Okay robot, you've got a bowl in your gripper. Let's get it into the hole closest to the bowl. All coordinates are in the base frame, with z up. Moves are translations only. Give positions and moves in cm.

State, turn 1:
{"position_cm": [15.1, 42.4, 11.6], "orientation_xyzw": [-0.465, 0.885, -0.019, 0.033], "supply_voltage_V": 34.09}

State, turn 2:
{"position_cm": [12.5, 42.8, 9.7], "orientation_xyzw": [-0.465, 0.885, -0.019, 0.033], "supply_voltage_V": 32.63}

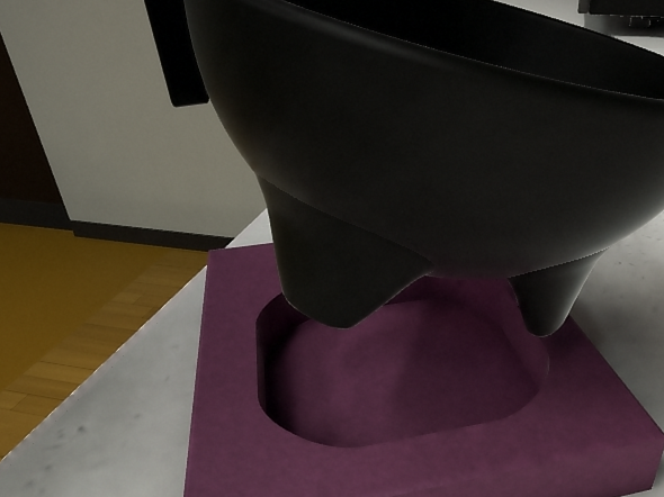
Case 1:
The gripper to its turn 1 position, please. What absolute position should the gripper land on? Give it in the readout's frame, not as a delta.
[15.1, 42.4, 11.6]

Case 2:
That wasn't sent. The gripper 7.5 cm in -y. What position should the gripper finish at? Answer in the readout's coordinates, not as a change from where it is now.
[12.5, 35.3, 9.7]
